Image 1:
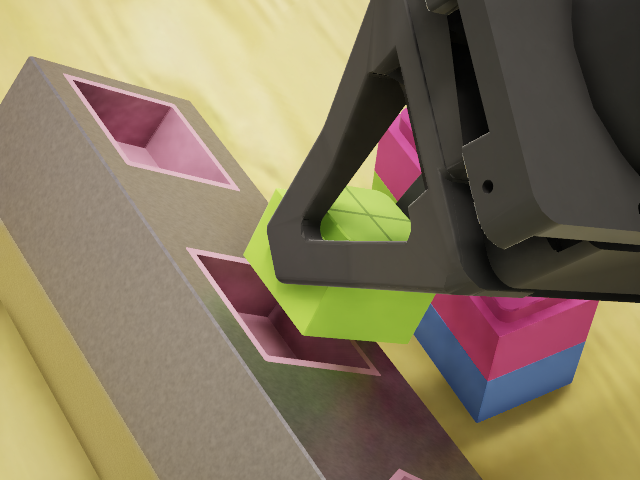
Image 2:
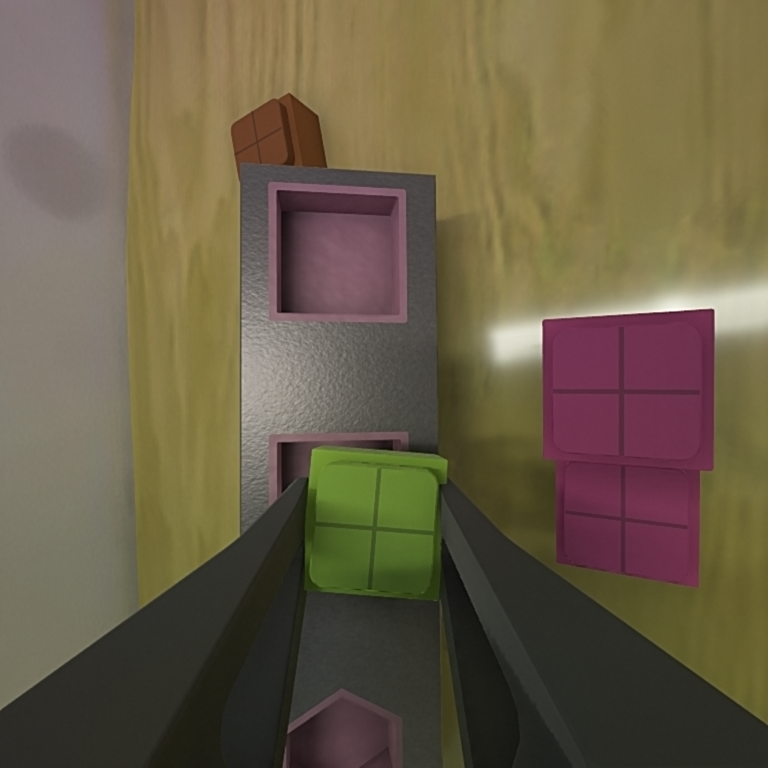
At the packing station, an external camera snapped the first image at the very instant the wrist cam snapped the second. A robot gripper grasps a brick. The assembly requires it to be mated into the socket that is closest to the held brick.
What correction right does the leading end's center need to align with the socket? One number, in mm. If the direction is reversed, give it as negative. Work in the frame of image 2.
-9.1
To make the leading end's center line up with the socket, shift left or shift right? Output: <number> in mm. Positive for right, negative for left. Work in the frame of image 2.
-9.1
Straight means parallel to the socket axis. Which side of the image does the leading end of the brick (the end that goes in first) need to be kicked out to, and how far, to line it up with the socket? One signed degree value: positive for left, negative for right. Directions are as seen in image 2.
7°
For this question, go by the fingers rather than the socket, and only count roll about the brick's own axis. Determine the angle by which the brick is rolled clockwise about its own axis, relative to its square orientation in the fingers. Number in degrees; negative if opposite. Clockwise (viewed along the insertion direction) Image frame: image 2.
+5
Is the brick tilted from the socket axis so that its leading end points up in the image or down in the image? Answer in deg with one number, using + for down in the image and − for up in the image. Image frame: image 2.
+4
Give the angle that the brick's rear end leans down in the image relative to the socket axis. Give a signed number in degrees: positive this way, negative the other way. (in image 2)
-4
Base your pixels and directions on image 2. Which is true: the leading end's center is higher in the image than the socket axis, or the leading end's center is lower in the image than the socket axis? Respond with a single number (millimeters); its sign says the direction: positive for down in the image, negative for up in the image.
+0.5
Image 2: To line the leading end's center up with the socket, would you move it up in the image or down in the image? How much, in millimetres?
0.5 mm up
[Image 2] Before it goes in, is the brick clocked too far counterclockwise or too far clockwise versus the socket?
clockwise
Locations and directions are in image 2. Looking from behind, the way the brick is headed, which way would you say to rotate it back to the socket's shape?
Counterclockwise.
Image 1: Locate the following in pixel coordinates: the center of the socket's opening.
(284, 312)
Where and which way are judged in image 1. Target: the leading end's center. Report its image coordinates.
(325, 299)
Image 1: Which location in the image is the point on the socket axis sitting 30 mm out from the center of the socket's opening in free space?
(354, 214)
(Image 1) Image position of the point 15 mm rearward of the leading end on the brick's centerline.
(352, 247)
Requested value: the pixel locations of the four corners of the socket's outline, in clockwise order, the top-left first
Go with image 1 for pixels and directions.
(195, 254), (298, 273), (371, 369), (267, 355)
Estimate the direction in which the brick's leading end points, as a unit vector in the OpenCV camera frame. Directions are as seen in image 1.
[-0.42, 0.81, 0.40]
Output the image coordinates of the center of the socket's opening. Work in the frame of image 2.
(340, 502)
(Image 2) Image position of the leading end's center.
(374, 508)
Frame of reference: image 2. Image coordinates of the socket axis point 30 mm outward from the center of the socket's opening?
(346, 534)
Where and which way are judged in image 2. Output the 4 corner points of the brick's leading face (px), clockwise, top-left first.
(322, 445), (437, 454), (428, 573), (310, 564)
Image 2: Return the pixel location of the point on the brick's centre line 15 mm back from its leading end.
(374, 519)
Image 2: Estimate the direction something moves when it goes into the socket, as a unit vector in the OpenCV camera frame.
[-0.14, 0.03, 0.99]
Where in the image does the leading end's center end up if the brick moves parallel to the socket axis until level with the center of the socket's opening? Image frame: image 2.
(372, 503)
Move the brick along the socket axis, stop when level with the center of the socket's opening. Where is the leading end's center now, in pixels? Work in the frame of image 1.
(311, 317)
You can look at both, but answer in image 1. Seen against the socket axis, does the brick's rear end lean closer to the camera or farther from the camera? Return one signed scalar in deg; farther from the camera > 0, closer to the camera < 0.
-3
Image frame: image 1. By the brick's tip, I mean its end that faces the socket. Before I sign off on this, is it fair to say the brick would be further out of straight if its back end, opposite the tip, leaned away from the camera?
No
